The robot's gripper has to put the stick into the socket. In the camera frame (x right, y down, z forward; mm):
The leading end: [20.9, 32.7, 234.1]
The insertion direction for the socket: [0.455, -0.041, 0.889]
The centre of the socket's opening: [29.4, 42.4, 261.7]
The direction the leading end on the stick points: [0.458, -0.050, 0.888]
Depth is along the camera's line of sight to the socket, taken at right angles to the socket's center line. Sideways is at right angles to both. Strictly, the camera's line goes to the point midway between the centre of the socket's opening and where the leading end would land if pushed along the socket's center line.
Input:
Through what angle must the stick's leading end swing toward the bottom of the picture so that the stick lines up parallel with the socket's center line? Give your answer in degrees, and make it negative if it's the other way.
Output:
0
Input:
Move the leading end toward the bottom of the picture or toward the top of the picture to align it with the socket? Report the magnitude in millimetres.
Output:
Down, 7.3 mm
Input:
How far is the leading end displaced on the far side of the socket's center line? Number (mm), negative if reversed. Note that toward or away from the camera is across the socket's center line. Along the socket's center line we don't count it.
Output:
-9.4
